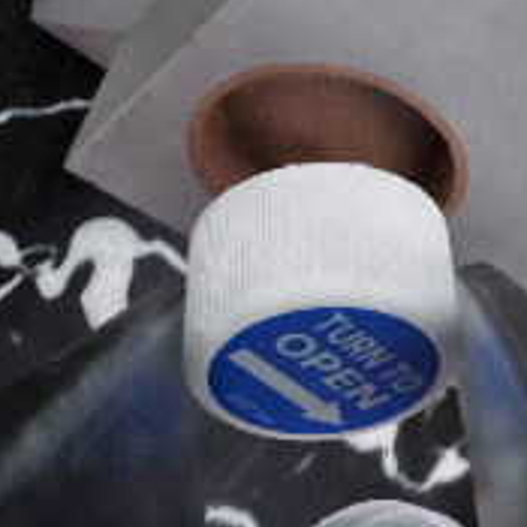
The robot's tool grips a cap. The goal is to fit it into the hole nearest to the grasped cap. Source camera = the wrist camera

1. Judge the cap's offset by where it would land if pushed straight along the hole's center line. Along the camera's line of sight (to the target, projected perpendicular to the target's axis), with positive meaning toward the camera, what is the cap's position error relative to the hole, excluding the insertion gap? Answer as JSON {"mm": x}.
{"mm": -6.1}
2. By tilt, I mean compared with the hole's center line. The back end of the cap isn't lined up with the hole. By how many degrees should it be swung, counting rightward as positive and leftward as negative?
-11.6°
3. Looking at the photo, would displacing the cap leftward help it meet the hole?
Yes
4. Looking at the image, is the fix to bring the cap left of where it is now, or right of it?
The fix is to bring it left.
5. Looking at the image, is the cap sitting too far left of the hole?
No
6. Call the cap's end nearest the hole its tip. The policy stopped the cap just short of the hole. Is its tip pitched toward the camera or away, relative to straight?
Its tip is pitched away from the camera.
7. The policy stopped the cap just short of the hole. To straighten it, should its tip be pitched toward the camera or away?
Its tip should be pitched toward the camera.
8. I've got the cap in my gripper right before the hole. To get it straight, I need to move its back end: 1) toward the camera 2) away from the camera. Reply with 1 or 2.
2
